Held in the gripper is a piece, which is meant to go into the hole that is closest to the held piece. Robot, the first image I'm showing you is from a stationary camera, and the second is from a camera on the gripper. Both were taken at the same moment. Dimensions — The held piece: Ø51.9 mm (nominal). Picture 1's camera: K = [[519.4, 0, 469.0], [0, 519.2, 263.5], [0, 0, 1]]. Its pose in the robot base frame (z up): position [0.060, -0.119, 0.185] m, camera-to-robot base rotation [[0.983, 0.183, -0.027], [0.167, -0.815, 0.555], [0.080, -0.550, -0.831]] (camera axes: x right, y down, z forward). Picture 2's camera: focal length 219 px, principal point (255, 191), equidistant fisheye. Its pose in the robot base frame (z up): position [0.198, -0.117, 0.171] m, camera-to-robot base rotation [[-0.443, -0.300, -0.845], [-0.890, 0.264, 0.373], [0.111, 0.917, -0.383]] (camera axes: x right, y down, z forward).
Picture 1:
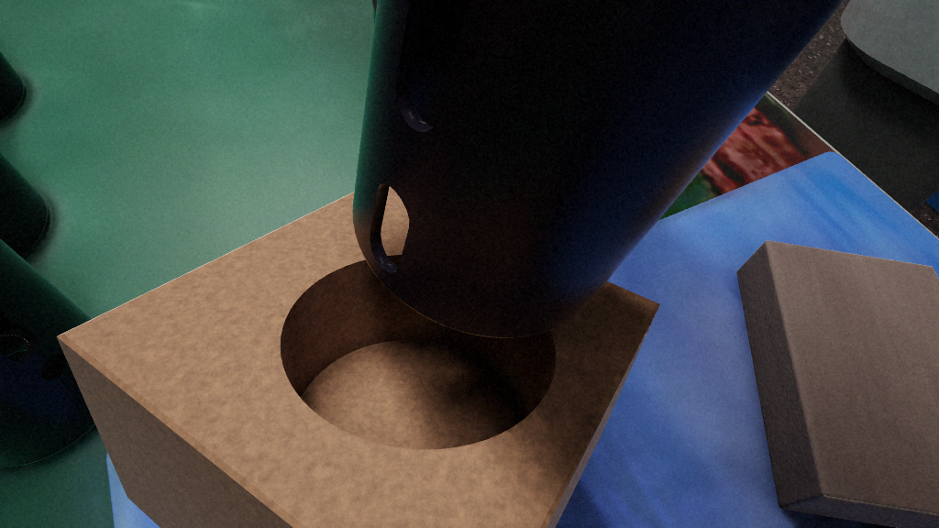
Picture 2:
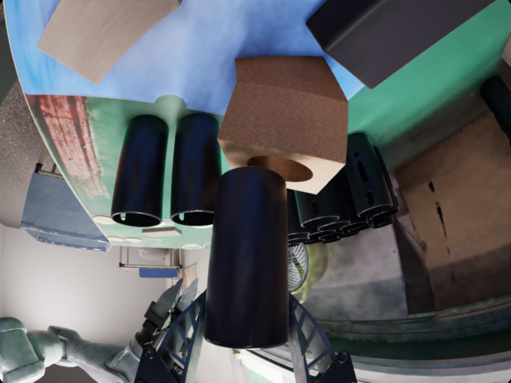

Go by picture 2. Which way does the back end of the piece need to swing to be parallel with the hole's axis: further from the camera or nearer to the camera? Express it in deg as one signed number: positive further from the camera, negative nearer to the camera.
17
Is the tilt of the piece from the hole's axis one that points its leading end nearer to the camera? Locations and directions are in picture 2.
No
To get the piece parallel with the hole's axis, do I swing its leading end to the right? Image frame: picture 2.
Yes
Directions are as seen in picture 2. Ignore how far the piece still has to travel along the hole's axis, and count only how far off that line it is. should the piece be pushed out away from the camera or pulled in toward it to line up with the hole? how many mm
pulled in toward the camera, 1.1 mm
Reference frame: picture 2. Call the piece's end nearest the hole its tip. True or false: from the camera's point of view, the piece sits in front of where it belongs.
False
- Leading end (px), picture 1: (482, 225)
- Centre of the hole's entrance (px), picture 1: (423, 331)
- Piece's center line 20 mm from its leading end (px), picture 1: (514, 152)
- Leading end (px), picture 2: (252, 185)
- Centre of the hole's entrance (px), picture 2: (279, 170)
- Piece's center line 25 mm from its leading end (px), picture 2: (250, 215)
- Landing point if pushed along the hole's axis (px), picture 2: (256, 165)
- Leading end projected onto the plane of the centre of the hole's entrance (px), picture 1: (471, 288)
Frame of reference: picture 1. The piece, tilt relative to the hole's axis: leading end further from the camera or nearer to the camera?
Further
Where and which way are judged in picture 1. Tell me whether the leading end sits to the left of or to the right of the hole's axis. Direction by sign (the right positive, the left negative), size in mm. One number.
8.6
